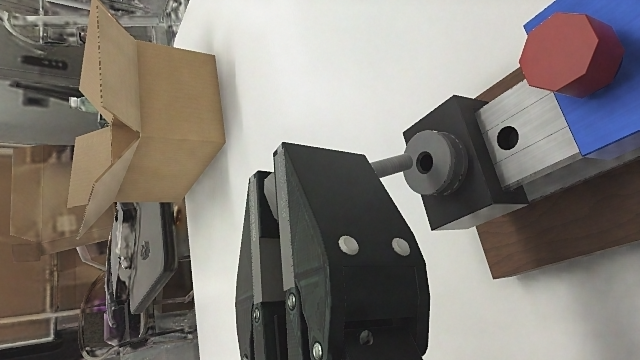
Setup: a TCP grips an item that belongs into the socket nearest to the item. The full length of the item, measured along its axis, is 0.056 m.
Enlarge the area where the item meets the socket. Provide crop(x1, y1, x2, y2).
crop(350, 80, 460, 190)
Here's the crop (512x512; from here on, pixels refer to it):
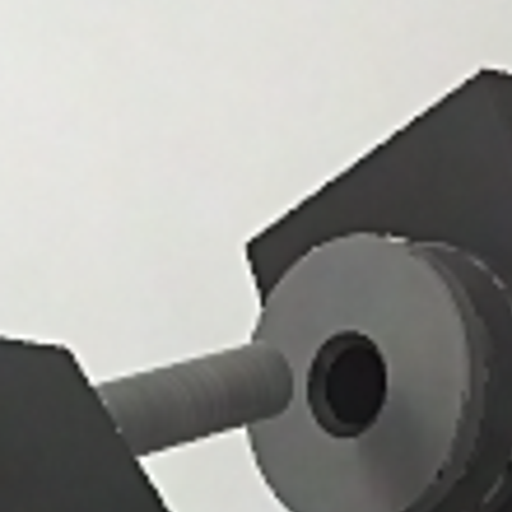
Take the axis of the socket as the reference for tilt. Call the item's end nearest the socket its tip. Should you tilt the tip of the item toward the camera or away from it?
toward
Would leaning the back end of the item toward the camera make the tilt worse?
Yes
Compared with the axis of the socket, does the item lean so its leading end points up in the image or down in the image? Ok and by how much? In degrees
14° up
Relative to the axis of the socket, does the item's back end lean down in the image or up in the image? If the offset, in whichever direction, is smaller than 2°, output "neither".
Down
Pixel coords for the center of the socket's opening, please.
(346, 385)
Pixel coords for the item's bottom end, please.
(270, 377)
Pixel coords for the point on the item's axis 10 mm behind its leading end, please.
(181, 403)
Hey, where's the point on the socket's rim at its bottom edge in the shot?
(342, 430)
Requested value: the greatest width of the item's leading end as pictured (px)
78
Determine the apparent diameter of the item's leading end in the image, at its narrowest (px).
58
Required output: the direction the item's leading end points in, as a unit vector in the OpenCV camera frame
[0.78, -0.21, 0.59]
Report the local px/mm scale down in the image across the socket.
12.6
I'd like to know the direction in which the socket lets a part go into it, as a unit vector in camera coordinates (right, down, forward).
[0.84, 0.03, 0.54]
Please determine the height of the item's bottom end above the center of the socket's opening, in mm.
8.6
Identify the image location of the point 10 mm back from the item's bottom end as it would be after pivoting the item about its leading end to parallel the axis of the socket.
(172, 370)
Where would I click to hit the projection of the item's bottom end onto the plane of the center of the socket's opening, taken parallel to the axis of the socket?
(349, 383)
